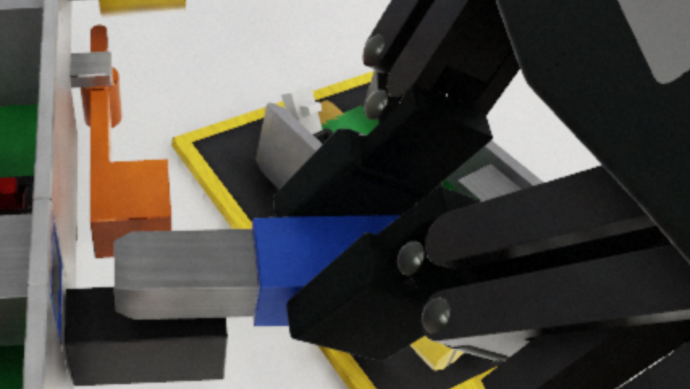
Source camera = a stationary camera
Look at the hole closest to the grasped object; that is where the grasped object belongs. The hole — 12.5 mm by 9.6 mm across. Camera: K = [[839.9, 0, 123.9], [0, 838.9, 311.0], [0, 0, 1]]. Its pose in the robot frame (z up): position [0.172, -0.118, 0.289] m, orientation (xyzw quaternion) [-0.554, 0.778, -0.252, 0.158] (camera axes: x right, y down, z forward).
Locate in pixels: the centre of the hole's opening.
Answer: (57, 277)
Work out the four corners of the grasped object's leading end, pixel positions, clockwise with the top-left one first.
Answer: (113, 235), (115, 263), (115, 316), (113, 290)
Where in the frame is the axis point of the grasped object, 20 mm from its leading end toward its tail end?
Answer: (235, 273)
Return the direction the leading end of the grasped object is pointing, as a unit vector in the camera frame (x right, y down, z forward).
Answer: [-1.00, 0.02, 0.03]
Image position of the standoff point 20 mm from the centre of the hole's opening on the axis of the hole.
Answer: (178, 272)
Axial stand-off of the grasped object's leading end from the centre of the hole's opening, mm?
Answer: 9.4 mm
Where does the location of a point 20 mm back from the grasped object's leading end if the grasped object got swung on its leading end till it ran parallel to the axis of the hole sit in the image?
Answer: (235, 270)
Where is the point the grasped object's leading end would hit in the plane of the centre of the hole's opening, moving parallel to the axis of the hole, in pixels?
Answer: (58, 278)
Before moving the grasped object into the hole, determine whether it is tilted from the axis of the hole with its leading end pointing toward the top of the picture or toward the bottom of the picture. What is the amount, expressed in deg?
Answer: 1.2° up
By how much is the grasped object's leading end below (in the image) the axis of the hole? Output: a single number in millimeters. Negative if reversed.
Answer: 0.2
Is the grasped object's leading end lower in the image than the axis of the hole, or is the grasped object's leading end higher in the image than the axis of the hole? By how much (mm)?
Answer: 0.2 mm lower
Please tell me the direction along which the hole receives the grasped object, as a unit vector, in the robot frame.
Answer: [0.32, 0.94, -0.09]
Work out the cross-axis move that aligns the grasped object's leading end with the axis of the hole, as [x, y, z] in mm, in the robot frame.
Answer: [-0.9, 0.5, 1.7]
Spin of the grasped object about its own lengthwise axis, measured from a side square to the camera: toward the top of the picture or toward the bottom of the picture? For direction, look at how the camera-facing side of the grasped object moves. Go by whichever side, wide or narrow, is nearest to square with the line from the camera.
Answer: Up
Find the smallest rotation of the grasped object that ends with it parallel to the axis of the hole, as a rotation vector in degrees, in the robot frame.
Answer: [-1, 0, 1]
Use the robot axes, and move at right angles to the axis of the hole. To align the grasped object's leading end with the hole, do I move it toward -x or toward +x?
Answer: -x
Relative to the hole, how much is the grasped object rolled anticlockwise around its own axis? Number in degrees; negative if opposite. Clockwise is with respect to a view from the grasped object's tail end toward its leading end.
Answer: 2.1
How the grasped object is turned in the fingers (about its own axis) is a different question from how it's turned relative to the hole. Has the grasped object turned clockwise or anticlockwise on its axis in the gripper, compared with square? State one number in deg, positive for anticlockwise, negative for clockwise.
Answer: -0.9
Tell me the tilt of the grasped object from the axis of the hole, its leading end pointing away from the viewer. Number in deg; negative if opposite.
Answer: -0.7
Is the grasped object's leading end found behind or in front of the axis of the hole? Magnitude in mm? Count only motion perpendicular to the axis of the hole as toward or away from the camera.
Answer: Hard to tell from this view: somewhere between 7.0 mm in front and 4.0 mm behind. A closer look or another angle would help.
